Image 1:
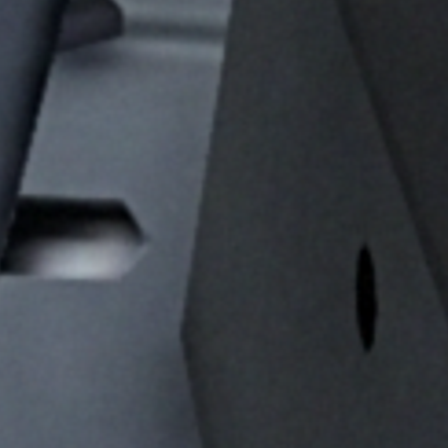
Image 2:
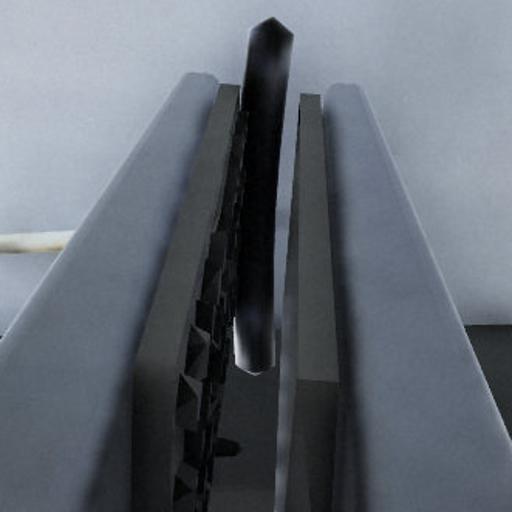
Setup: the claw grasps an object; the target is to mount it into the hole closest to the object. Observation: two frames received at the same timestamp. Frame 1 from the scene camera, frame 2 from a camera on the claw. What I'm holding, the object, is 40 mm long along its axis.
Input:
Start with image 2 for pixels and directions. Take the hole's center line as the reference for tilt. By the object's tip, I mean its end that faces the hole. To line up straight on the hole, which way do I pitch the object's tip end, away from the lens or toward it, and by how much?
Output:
Toward the lens, 2°

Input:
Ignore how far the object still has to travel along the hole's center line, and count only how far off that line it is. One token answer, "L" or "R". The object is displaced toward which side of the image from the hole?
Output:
R
